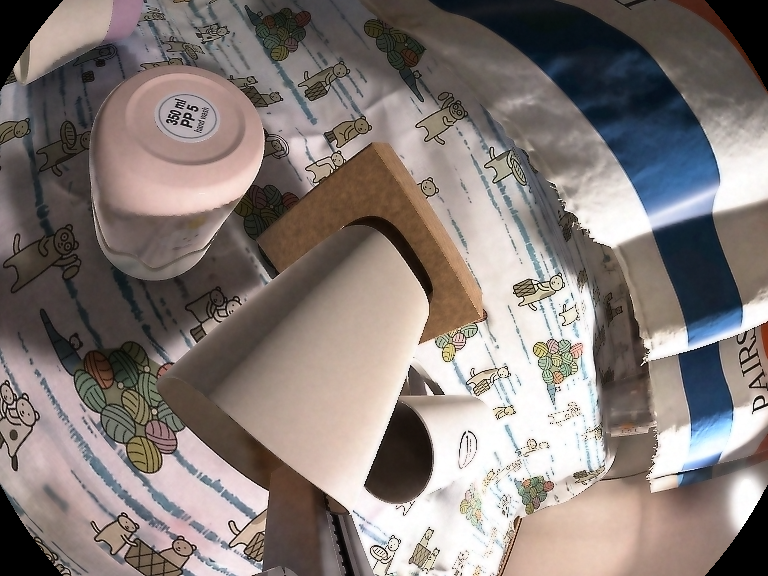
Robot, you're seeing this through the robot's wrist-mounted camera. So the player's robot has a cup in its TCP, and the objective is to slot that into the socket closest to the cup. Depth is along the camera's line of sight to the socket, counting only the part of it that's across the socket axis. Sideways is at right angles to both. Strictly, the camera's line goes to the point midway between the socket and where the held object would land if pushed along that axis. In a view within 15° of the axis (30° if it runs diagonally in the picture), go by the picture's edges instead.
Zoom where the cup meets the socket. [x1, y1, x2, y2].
[80, 110, 490, 520]
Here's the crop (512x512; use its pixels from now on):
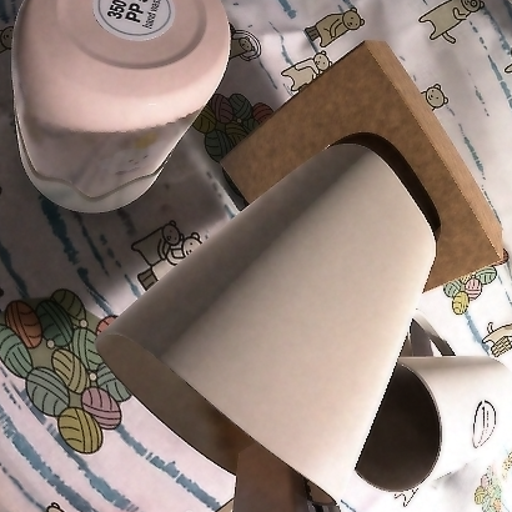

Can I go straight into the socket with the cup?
No. Tilt the cup's tail end 8 deg towards the camera, pivoting on its leading end. Move the cup 4 mm away from the camera. Then push it straight in.
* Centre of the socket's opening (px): (359, 212)
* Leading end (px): (351, 223)
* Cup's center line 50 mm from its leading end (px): (292, 301)
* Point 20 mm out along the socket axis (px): (345, 231)
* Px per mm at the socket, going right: 2.1
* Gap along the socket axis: 18 mm
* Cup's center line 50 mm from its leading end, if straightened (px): (301, 292)
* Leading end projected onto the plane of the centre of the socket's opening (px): (363, 206)
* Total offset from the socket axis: 4 mm
